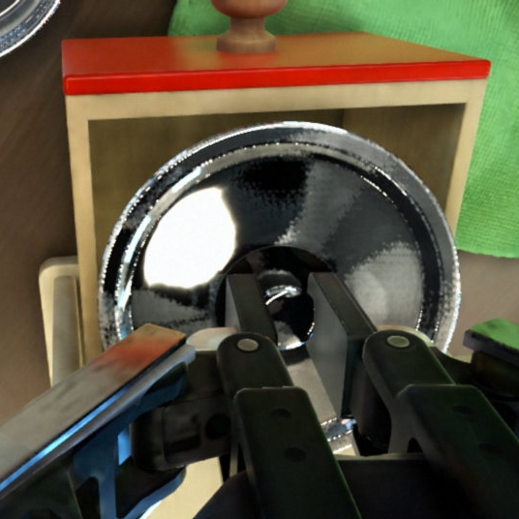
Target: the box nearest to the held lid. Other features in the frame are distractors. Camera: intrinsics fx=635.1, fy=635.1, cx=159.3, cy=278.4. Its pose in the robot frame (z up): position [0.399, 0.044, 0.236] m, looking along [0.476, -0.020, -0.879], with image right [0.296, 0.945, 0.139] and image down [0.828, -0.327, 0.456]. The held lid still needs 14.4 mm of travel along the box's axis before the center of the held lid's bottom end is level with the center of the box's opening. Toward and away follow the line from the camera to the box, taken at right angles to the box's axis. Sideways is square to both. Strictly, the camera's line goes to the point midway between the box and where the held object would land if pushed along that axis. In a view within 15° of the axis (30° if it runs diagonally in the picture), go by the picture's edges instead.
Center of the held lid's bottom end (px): [276, 303]
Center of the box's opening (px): [269, 298]
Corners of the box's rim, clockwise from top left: [86, 119], [467, 102], [399, 427], [108, 458]
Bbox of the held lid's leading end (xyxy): [122, 147, 430, 438]
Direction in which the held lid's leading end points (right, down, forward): [0.00, -0.30, 0.96]
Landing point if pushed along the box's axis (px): [261, 279]
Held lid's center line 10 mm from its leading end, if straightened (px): [287, 322]
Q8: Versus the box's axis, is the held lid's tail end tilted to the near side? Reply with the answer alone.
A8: Yes
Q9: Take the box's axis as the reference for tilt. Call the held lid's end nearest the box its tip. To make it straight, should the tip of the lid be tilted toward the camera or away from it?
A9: The tip should be tilted 13° toward the camera.
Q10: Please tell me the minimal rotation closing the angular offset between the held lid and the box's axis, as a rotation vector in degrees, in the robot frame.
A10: [-4, 12, 0]
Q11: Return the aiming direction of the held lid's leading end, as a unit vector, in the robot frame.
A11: [0.21, 0.07, -0.98]
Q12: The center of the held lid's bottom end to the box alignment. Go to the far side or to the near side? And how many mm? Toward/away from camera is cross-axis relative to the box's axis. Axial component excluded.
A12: 7.3 mm to the far side
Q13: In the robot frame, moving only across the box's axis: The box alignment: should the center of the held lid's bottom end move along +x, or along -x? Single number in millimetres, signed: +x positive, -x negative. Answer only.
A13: 7.3
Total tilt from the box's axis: 13°
